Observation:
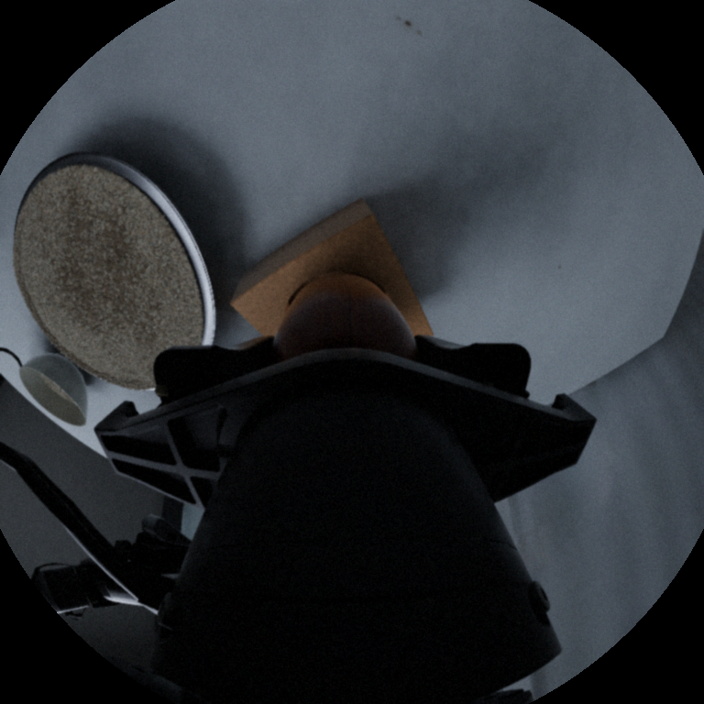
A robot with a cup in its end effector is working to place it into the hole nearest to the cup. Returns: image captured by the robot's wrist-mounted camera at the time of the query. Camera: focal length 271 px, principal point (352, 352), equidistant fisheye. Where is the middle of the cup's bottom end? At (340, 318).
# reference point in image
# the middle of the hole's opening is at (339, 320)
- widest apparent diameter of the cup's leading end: 100 px
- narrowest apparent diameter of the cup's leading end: 83 px
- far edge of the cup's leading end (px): (344, 356)
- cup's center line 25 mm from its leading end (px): (342, 342)
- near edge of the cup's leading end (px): (335, 272)
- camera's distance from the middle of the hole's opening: 18.5 cm
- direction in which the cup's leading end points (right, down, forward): [-0.08, -0.64, 0.76]
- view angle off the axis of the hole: 38°
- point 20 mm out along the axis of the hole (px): (341, 340)
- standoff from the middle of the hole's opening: 8.4 mm
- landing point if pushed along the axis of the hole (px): (339, 310)
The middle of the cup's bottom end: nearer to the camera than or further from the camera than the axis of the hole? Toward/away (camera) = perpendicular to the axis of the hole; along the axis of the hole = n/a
nearer
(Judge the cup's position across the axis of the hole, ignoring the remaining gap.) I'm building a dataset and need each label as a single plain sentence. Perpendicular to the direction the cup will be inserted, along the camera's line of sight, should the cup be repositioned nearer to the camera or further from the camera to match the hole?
It should be repositioned further from the camera.
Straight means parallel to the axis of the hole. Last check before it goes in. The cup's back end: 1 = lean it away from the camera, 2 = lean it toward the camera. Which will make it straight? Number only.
1
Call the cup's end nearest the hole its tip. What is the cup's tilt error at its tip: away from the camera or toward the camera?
The tip is off by 4° away from the camera.
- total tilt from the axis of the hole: 4°
